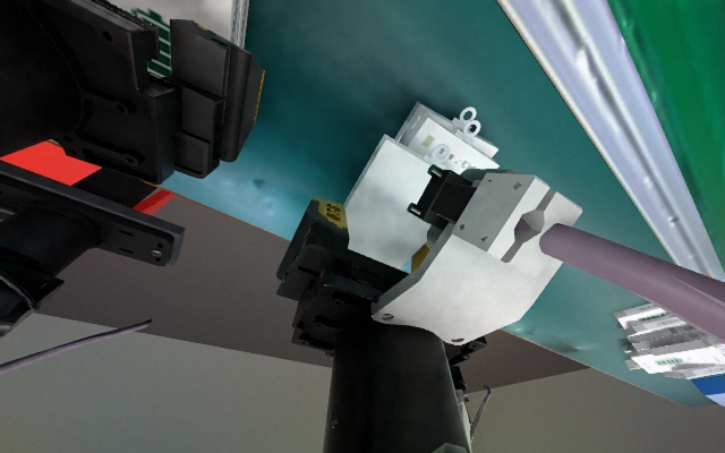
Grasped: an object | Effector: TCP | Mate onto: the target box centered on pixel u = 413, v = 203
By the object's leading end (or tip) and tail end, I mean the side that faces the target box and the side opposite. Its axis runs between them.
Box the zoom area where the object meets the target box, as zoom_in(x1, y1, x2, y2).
zoom_in(240, 90, 570, 420)
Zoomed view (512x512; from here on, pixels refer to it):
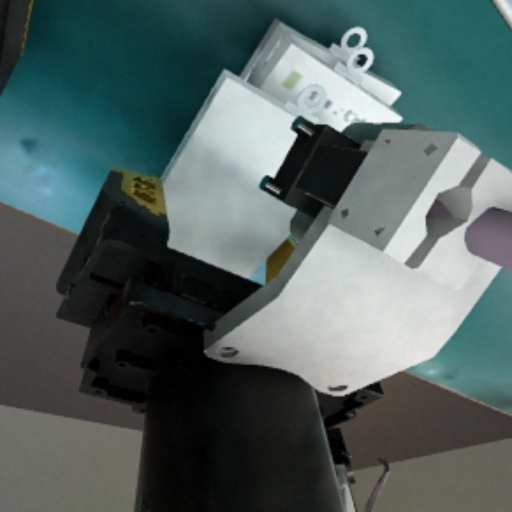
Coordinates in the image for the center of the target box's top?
(269, 176)
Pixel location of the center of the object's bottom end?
(220, 207)
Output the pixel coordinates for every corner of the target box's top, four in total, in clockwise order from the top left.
(291, 41), (404, 118), (255, 257), (163, 222)
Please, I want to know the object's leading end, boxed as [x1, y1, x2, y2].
[115, 68, 354, 293]
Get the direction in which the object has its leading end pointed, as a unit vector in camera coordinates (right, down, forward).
[0.00, -0.61, 0.79]
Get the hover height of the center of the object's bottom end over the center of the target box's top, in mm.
21.3
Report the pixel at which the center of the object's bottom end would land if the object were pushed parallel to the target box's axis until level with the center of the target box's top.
(218, 184)
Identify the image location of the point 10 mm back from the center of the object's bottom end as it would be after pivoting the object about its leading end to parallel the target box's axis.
(221, 219)
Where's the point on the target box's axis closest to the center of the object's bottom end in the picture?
(275, 199)
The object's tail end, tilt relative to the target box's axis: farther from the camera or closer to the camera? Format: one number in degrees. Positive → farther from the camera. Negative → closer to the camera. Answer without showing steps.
-6
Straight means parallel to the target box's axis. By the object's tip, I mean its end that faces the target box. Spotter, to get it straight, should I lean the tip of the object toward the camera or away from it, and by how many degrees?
Toward the camera, 6°
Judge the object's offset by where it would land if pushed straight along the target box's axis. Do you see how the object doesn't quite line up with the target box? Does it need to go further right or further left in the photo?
It needs to go further right.
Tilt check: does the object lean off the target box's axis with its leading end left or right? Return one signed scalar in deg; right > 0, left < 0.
-1
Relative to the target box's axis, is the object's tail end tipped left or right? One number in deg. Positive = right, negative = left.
1
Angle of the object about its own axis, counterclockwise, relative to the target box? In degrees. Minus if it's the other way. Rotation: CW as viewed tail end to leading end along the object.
1
